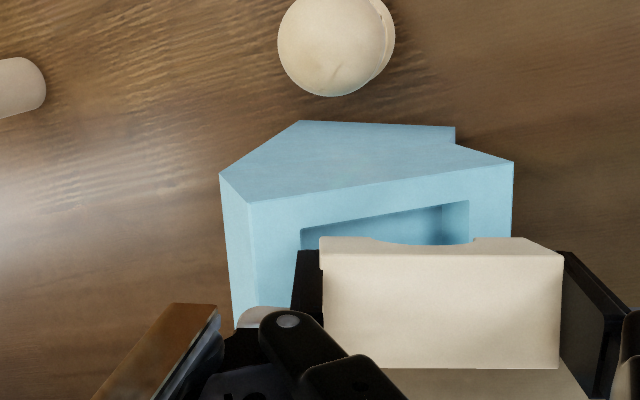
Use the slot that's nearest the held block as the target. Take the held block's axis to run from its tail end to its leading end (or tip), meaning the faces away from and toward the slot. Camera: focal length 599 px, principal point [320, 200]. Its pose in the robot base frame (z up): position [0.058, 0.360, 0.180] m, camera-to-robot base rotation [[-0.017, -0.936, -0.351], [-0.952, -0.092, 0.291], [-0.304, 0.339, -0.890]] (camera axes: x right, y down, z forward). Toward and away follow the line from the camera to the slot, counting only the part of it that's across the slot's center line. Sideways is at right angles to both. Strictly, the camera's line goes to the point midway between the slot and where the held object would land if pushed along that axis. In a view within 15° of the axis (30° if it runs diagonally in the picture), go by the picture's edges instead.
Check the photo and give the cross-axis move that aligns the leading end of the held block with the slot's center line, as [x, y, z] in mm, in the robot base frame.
[0.6, -1.1, -0.9]
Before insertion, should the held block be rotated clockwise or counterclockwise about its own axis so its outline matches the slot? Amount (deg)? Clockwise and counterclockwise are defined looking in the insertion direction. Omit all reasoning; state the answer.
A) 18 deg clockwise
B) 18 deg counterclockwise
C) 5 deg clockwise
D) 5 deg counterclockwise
D
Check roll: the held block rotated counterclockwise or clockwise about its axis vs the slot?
clockwise
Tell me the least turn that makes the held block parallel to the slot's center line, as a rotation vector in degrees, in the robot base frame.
[20, -8, -8]
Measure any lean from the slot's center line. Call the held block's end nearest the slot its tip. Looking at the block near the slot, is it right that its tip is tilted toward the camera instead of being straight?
No
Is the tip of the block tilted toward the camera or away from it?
away
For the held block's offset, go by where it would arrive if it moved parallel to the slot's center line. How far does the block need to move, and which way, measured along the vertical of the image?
1.4 mm toward the top
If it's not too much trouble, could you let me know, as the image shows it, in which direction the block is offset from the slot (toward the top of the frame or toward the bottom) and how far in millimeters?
Toward the bottom of the frame, 1.4 mm
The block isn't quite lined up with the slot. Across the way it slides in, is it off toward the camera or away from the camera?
toward
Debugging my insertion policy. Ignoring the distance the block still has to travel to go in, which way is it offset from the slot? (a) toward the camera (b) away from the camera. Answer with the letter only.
a
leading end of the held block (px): [421, 284]
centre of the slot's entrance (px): [389, 256]
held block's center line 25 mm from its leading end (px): [437, 308]
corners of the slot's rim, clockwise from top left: [299, 228], [469, 199], [467, 279], [305, 316]
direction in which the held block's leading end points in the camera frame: [-0.01, -0.10, 1.00]
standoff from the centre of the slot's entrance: 23.1 mm
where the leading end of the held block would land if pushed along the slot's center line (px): [386, 258]
